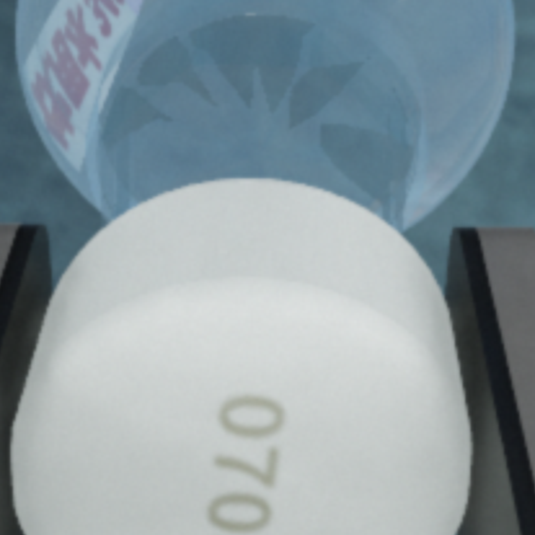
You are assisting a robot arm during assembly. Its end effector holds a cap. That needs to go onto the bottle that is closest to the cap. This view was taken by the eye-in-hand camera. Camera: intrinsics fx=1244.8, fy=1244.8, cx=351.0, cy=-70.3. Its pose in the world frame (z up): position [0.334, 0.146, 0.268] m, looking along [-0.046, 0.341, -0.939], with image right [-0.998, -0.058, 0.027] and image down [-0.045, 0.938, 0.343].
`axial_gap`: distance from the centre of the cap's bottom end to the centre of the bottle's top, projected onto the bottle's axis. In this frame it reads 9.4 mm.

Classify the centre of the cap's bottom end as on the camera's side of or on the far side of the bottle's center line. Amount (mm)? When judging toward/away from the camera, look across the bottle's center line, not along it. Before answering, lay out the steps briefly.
Leading end at (249,345), bottle at (254,202)
Gap along the axis ≈ 9.4 mm
Pushed straight on, it lands at (254,281)
Its miss has a component of 79.4 px away from the camera
Scale that way ≈ 9.01 px/mm
Offset = 79.4 / 9.01 = 8.8 mm
=> Far side, 8.8 mm

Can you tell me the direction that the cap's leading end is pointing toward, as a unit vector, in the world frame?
[0.02, -0.01, -1.00]

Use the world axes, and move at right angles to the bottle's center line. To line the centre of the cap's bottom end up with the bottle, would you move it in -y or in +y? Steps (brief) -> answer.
Move right ≈ -0.6 mm, along [-1.00, 0.04, 0.00]
Move away from the camera ≈ -8.8 mm, along [0.04, 1.00, 0.00]
y: -0.6 × 0.04 + -8.8 × 1.0 = -8.8 mm
=> -y

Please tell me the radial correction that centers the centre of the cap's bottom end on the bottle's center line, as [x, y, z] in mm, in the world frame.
[0.3, -8.8, 0.0]

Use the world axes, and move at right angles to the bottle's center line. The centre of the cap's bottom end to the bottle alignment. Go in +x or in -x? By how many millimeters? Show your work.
Move right ≈ -0.6 mm, along [-1.00, 0.04, 0.00]
Move away from the camera ≈ -8.8 mm, along [0.04, 1.00, 0.00]
x: -0.6 × -1.0 + -8.8 × 0.04 = 0.2 mm
=> +x, 0.2 mm

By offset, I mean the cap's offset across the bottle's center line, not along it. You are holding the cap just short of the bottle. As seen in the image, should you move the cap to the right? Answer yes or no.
No

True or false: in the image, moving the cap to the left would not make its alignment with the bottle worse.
True
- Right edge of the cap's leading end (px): (449,355)
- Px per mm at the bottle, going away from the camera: 9.2
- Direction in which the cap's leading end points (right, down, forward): [-0.04, -0.35, 0.94]
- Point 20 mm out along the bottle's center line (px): (242,341)
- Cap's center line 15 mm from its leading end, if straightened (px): (240,472)
